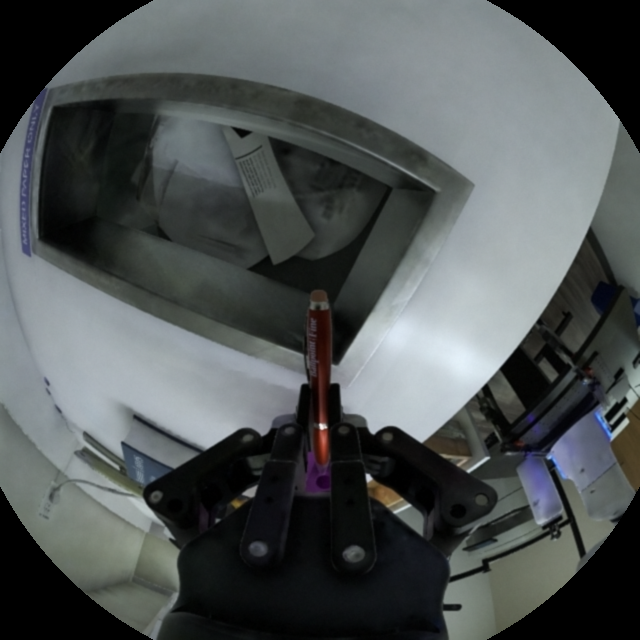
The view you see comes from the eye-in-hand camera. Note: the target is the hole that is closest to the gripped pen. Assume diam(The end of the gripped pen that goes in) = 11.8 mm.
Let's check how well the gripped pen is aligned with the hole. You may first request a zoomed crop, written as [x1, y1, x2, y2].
[260, 410, 360, 510]
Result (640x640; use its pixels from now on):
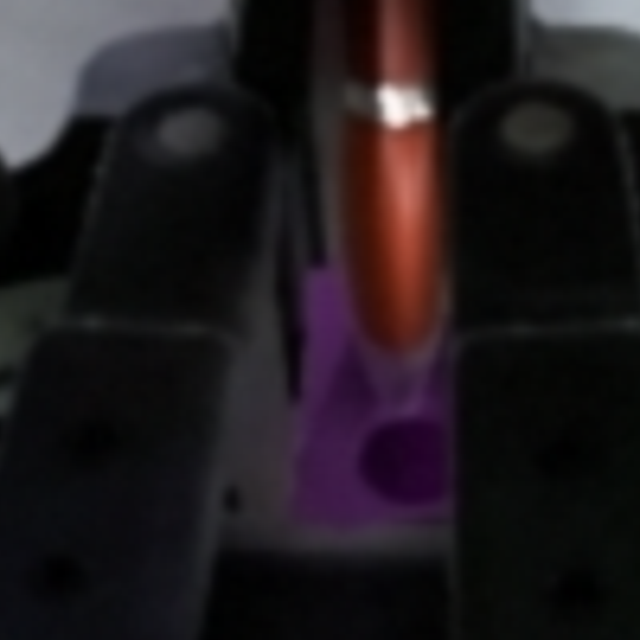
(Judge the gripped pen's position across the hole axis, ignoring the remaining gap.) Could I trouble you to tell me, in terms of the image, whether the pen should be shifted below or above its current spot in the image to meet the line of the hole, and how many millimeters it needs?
Below, 6.3 mm
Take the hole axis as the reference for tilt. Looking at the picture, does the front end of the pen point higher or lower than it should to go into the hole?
lower
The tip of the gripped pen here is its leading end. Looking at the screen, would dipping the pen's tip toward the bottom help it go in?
No
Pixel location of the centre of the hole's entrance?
(414, 449)
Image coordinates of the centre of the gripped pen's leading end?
(399, 397)
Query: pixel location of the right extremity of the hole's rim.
(474, 449)
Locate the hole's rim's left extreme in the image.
(354, 449)
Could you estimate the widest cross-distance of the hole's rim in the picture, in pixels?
119 px
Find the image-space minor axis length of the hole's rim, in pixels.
110 px
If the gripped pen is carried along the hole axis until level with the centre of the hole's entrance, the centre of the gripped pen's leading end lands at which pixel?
(398, 400)
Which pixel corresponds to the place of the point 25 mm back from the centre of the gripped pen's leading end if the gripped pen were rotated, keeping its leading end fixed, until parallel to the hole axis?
(402, 364)
